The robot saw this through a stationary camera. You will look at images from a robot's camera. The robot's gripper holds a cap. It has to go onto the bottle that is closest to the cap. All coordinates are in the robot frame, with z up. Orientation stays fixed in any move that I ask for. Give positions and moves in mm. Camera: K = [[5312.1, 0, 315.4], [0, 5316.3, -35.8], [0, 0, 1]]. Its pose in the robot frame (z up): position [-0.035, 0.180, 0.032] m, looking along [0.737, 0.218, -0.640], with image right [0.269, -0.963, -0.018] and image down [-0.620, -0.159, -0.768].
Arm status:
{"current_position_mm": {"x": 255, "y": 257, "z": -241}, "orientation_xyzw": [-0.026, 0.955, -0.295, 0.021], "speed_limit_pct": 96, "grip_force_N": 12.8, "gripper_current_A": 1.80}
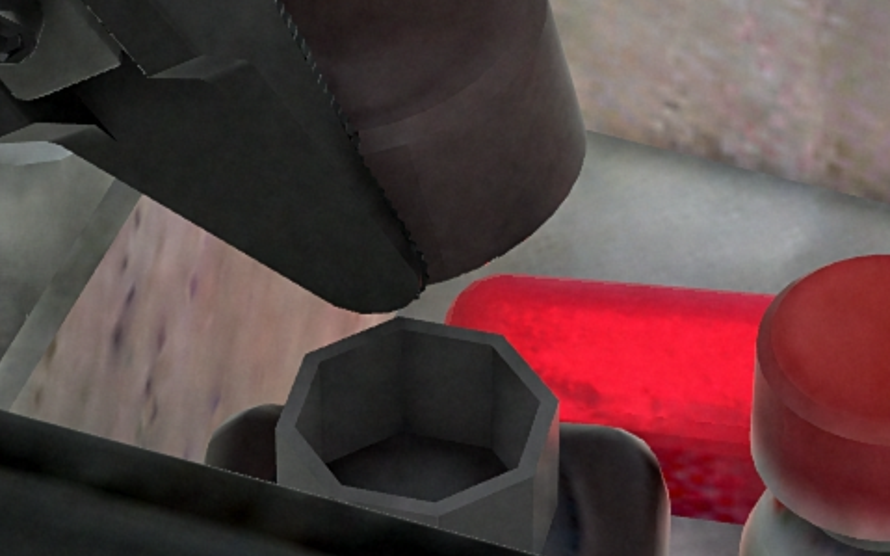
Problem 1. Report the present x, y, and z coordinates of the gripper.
{"x": 255, "y": 257, "z": -241}
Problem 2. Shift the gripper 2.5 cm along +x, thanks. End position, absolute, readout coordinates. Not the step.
{"x": 280, "y": 257, "z": -241}
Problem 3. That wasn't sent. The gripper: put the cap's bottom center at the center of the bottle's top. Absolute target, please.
{"x": 255, "y": 257, "z": -266}
